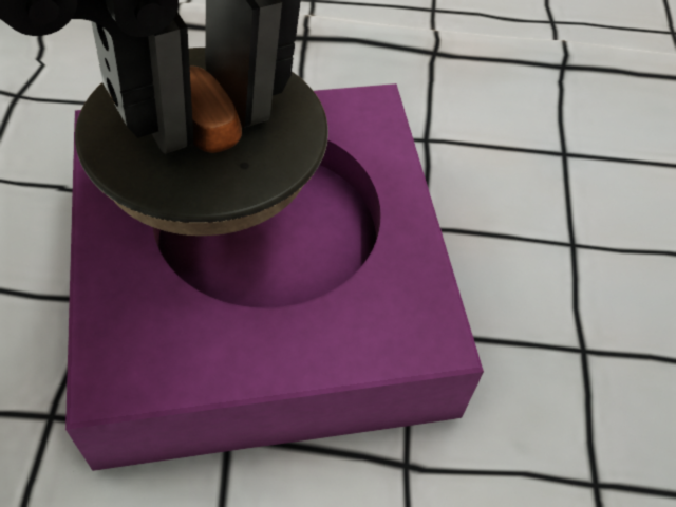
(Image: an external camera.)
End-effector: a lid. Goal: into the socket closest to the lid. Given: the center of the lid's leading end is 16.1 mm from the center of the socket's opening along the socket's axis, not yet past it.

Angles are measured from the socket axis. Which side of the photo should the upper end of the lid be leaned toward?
The left.

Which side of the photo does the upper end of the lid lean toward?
The right.
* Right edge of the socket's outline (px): (379, 200)
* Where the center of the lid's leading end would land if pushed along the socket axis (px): (212, 197)
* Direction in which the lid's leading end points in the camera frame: [-0.07, 0.62, 0.78]

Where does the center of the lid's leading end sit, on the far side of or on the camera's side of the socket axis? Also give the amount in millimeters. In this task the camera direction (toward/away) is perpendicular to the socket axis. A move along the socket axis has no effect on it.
Far side, 5.6 mm

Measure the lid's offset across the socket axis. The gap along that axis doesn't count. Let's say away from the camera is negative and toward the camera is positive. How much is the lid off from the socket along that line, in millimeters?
-5.6 mm
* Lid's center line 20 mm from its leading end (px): (201, 96)
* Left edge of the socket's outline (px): (152, 218)

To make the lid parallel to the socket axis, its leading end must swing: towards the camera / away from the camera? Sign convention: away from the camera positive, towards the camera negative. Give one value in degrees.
3.8
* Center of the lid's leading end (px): (207, 158)
